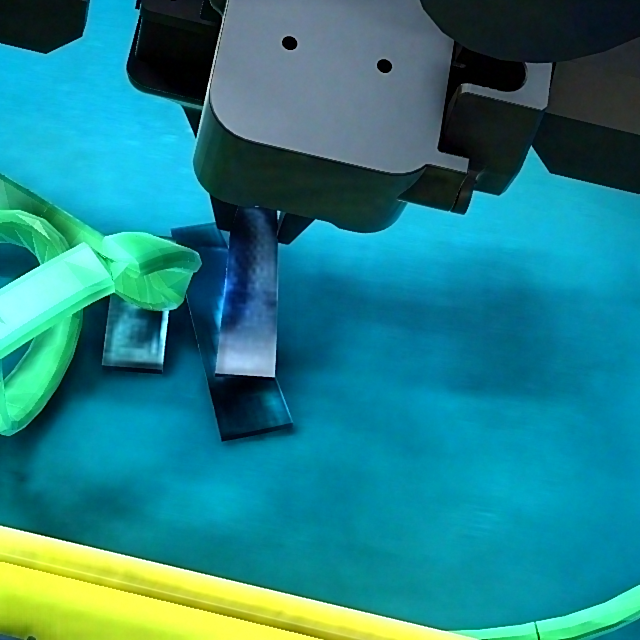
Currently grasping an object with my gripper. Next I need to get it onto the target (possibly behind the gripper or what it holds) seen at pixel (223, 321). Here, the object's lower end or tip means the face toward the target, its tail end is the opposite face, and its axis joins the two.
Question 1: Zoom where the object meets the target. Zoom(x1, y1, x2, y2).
zoom(120, 160, 490, 530)
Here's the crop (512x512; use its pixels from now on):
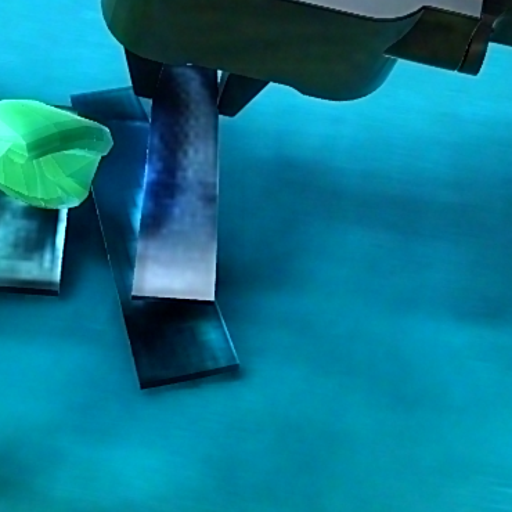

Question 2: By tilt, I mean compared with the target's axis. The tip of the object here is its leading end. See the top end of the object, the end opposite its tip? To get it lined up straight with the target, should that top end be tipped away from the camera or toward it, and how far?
Away from the camera, 13 degrees.

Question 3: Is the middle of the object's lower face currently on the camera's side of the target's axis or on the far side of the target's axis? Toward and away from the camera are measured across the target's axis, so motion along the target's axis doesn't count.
far side

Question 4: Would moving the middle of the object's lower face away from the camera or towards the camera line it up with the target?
towards

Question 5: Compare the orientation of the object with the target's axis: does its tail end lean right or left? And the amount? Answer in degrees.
right, 5°

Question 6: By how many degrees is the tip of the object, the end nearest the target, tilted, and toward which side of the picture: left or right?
5° to the left

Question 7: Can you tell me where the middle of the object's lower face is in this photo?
(177, 181)

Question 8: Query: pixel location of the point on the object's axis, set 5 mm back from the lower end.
(179, 166)

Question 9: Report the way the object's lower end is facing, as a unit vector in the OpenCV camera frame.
[-0.12, 0.60, 0.79]

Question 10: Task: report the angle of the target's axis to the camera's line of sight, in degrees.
50°

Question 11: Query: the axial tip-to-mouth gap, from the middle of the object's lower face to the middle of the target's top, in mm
10 mm

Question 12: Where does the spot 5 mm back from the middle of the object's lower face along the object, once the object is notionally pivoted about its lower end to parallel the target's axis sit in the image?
(177, 162)

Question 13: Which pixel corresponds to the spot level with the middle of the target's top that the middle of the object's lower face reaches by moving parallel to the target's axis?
(177, 217)

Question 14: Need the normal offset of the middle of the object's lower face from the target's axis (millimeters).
7 mm
